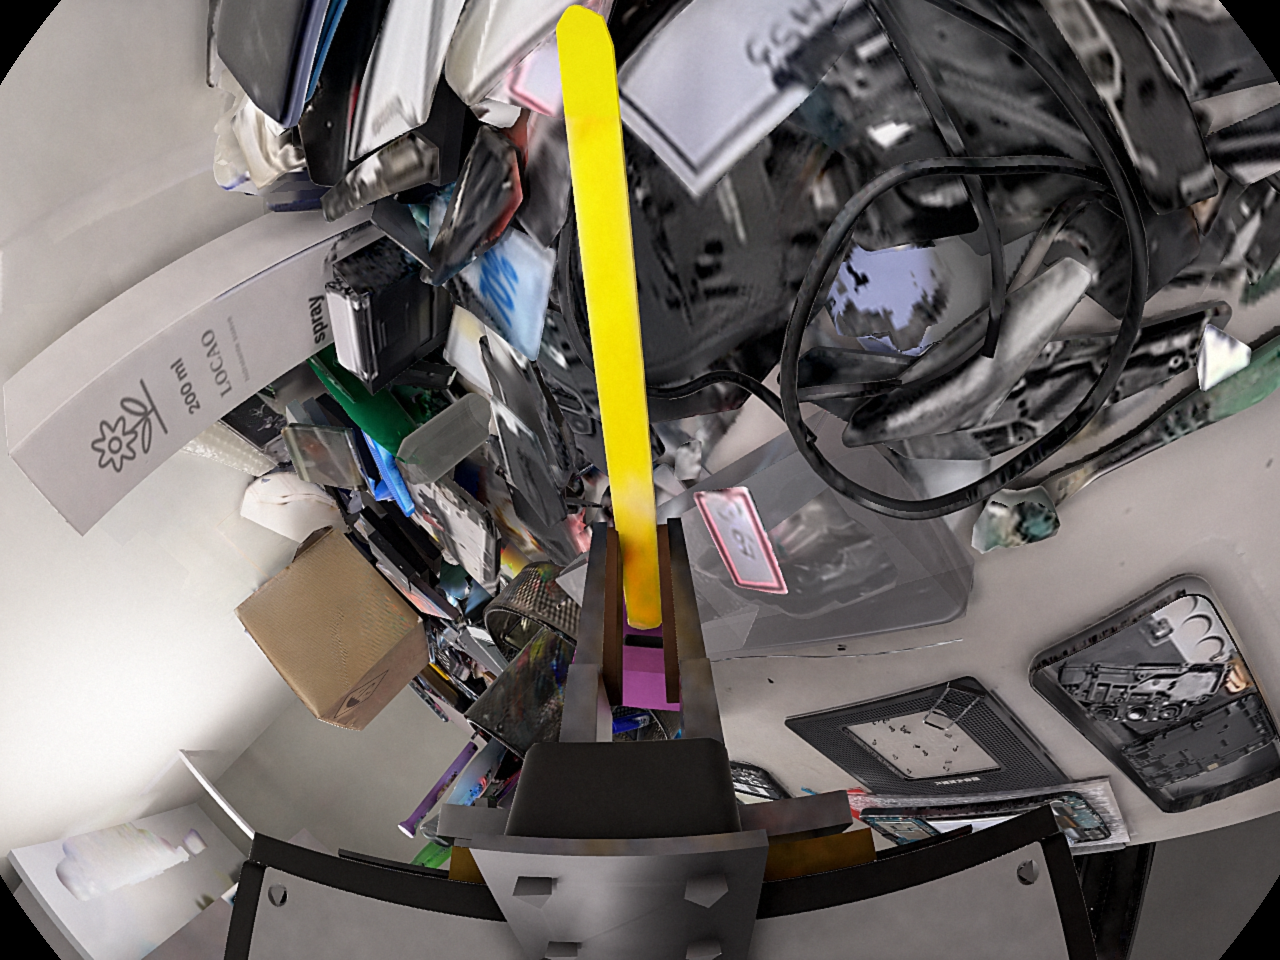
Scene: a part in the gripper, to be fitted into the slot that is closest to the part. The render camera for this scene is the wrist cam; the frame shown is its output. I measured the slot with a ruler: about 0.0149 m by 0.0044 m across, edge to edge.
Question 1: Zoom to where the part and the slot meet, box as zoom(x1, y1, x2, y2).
zoom(580, 540, 700, 660)
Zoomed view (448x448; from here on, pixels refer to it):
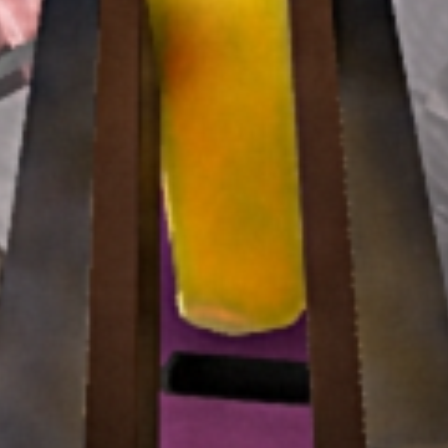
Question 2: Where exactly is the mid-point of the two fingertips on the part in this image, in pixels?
[220, 11]
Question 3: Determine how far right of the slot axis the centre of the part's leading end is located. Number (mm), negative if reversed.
0.4
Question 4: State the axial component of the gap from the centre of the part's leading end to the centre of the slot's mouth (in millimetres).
4.4
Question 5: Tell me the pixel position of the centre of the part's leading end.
[247, 331]
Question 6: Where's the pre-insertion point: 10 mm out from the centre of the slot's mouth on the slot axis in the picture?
[241, 320]
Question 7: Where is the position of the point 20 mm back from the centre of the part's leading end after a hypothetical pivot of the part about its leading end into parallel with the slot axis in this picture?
[229, 200]
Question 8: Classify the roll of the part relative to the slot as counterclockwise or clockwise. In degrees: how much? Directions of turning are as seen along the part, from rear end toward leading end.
8.0 degrees counterclockwise
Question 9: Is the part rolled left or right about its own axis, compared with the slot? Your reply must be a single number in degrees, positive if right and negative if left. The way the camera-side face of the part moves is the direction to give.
8.0
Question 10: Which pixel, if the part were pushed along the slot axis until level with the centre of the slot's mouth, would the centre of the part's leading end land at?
[251, 357]
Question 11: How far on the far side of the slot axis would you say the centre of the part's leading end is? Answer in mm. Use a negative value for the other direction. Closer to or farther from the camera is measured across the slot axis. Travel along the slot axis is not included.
2.3
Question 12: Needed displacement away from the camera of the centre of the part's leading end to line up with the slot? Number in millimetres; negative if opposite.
-2.3
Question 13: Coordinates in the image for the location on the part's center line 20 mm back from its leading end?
[232, 197]
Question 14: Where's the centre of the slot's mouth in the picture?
[249, 379]
